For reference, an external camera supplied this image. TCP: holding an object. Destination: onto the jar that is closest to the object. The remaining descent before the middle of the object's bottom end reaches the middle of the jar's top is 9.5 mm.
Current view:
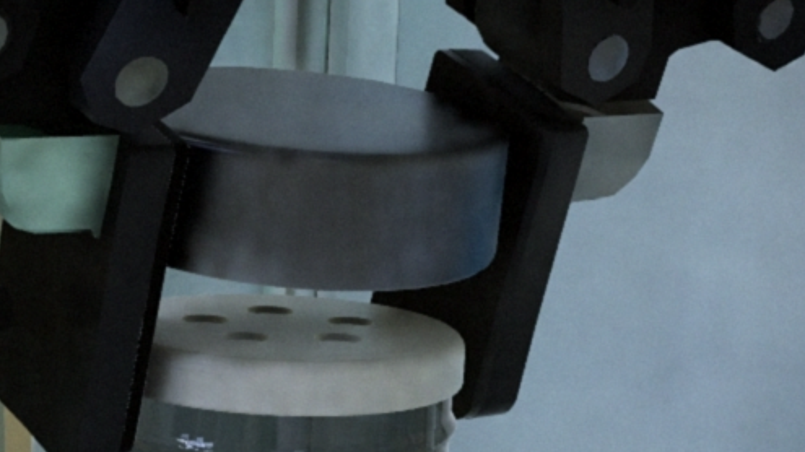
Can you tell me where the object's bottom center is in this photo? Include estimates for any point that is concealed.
(290, 236)
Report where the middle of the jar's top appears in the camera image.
(281, 324)
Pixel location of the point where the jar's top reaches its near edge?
(280, 362)
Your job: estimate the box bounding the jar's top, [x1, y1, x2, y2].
[98, 291, 464, 362]
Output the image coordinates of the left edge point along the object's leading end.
(83, 217)
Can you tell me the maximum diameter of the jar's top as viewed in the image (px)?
367 px
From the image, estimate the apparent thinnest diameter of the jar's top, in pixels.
71 px
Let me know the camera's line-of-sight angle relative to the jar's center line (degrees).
79°
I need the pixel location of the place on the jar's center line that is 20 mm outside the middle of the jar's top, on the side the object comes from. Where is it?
(289, 137)
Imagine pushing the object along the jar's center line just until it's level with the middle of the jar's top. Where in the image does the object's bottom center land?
(286, 324)
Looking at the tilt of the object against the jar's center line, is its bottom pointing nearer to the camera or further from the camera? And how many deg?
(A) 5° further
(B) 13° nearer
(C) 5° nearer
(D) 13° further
A
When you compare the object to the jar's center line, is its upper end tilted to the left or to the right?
right
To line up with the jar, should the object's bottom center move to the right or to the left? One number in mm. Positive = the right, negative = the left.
-0.5
